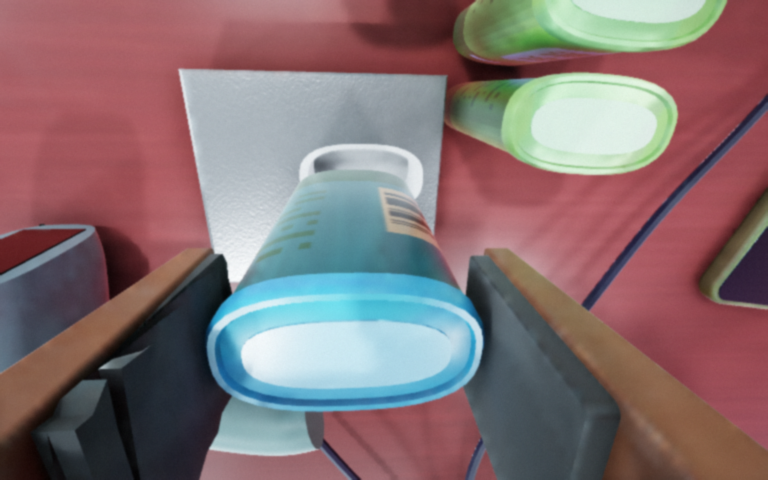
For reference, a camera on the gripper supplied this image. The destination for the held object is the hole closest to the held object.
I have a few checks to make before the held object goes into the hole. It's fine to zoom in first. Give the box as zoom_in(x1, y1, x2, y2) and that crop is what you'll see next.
zoom_in(170, 10, 530, 370)
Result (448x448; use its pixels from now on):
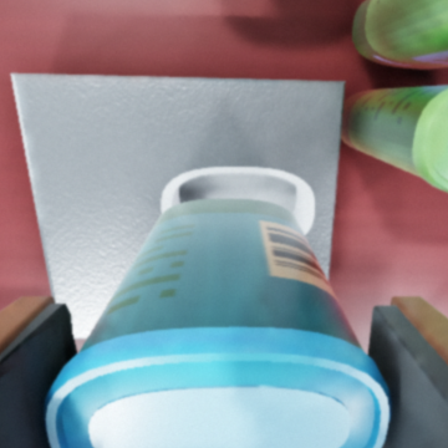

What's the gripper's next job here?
Move the held object 3.1 mm right and 3.3 mm up in the image. Then guide it straight in.

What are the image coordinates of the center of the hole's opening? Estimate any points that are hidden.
(238, 210)

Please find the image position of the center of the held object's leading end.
(228, 236)

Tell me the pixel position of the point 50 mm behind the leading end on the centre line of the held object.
(225, 322)

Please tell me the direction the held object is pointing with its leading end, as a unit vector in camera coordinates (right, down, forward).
[-0.07, -0.39, 0.92]

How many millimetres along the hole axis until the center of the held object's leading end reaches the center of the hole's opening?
Unclear from nearly end-on: roughly 14 to 29 mm. A look from the side would help.

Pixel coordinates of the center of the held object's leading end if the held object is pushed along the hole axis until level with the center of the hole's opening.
(229, 220)
